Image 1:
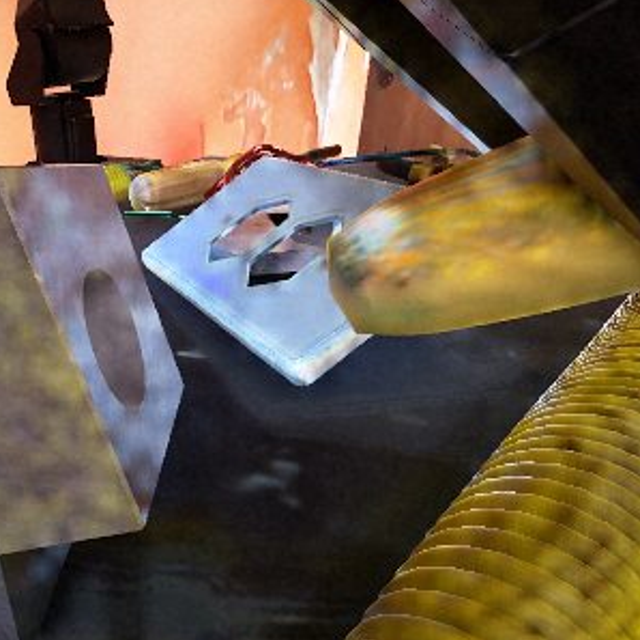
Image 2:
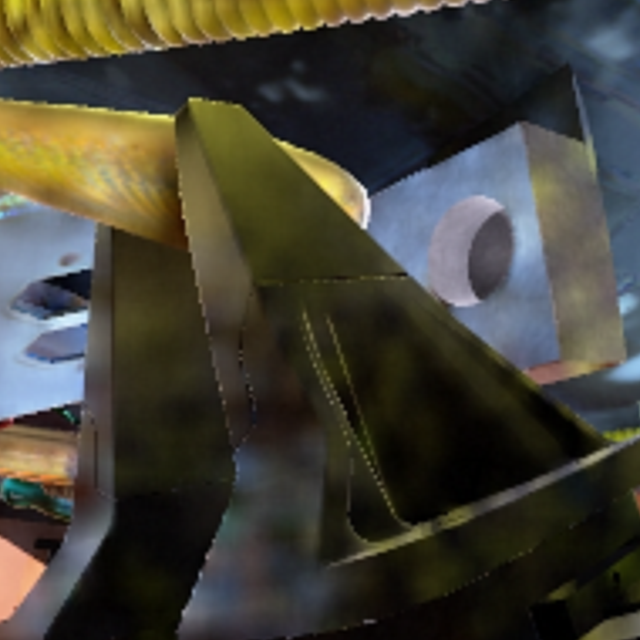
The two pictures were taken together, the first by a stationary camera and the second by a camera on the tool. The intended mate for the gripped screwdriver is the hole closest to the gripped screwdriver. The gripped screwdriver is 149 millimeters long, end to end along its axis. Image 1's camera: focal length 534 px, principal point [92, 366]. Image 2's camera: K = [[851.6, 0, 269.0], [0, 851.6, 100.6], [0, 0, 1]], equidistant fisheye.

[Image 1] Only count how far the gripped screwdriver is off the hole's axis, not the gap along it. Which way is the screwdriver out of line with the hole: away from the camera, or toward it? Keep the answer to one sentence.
It is out of line away from the camera.
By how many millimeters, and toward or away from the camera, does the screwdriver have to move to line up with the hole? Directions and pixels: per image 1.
2 mm toward the camera.
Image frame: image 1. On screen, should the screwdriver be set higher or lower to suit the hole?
higher
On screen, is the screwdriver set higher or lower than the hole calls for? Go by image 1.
lower
